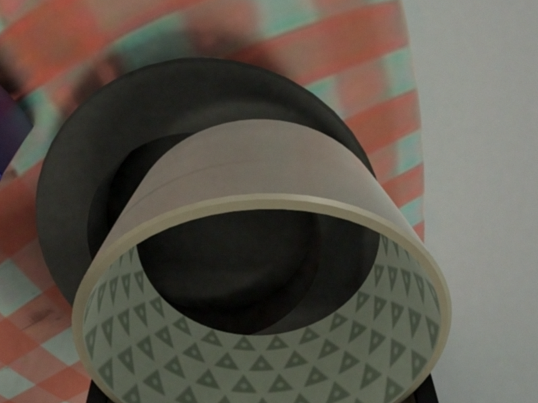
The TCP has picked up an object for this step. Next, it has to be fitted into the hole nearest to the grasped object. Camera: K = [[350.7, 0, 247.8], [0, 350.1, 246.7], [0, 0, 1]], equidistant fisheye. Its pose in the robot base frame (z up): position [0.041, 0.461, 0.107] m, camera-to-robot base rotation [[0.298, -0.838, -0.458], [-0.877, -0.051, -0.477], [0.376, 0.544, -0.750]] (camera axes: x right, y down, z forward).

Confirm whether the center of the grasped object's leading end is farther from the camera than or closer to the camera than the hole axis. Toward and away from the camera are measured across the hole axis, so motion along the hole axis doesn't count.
closer

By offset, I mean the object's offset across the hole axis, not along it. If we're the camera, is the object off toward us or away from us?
toward us

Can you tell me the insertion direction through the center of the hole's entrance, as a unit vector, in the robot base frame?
[0.01, -0.40, -0.92]

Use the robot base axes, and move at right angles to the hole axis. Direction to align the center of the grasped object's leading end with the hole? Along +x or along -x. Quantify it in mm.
-x, 13 mm

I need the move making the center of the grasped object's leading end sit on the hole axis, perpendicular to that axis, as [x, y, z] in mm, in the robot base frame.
[-13.4, 15.2, -6.8]

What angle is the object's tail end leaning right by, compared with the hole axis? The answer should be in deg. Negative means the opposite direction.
1

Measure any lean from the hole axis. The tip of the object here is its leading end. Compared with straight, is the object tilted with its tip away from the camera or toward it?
It's tilted with its tip toward the camera.

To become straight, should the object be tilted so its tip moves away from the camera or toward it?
It should be tilted so its tip moves away from the camera.

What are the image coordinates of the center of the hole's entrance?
(200, 253)

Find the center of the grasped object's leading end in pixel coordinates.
(258, 251)

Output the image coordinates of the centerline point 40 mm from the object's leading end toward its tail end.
(263, 357)

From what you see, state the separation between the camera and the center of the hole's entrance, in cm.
12.1 cm

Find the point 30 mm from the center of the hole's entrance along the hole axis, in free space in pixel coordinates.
(187, 309)

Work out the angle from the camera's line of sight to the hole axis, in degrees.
31°

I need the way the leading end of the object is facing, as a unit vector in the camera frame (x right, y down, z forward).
[0.00, -0.56, 0.83]

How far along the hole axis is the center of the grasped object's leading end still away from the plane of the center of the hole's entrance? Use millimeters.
12 mm

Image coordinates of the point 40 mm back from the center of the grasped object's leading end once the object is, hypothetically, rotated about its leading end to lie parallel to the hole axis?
(262, 348)

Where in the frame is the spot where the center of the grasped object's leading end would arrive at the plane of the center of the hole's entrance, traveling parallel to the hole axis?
(258, 233)

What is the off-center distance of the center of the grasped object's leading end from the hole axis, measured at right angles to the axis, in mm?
21 mm
